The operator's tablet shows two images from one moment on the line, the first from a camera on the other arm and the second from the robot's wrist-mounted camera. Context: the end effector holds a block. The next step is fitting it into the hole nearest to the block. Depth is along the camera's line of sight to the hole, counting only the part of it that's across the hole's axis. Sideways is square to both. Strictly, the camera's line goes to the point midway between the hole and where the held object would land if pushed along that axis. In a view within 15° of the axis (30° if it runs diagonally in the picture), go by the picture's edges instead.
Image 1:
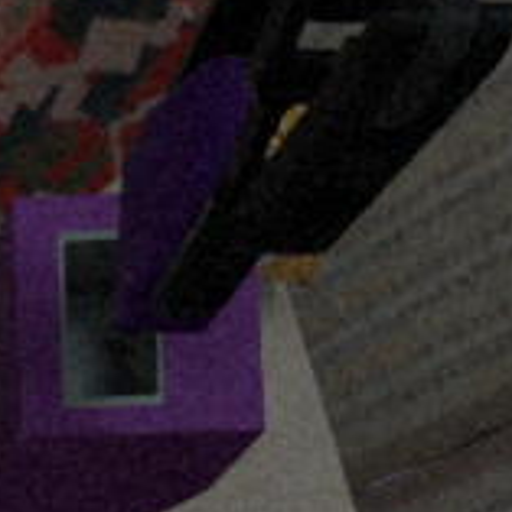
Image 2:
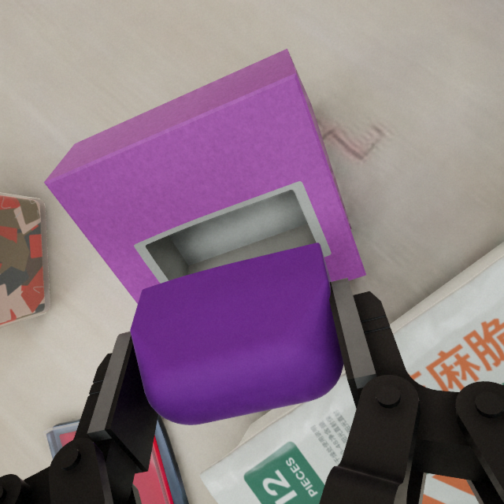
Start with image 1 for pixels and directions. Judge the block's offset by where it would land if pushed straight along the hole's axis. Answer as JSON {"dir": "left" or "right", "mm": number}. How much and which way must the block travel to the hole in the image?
{"dir": "left", "mm": 4.1}
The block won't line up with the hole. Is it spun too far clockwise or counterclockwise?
It's spun 5° too far clockwise.
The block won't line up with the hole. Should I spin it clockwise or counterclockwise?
Spin it 5° counterclockwise.
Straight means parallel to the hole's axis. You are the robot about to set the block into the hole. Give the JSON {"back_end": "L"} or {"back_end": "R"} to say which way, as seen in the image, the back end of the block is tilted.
{"back_end": "L"}
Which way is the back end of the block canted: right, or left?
It's canted left.
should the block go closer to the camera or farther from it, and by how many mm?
farther from the camera, 3.3 mm
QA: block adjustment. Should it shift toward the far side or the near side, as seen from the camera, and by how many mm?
Far side, 3.3 mm
